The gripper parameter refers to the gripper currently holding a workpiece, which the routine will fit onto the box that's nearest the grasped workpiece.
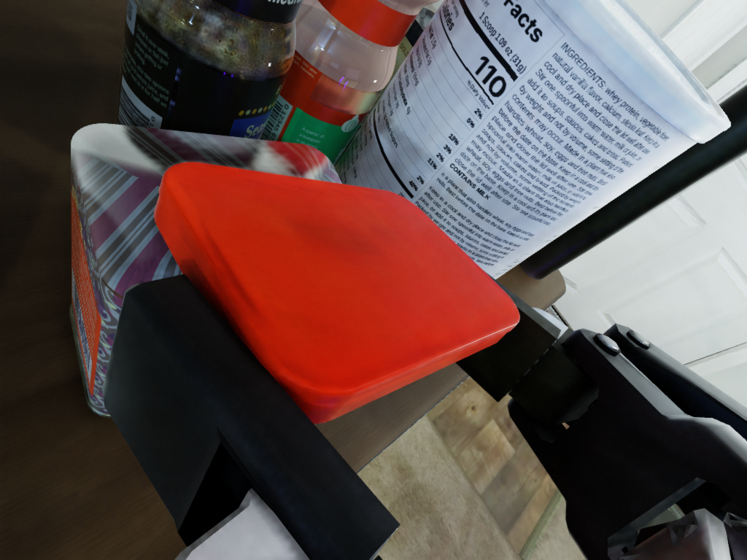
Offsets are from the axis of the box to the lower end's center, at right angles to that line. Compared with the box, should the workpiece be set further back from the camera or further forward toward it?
Further back

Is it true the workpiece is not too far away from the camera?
Yes

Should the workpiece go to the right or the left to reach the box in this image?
The left

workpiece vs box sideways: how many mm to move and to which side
27 mm, left

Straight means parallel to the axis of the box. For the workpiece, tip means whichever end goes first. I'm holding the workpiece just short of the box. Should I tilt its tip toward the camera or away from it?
Away from the camera.

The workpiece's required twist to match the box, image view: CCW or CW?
CW
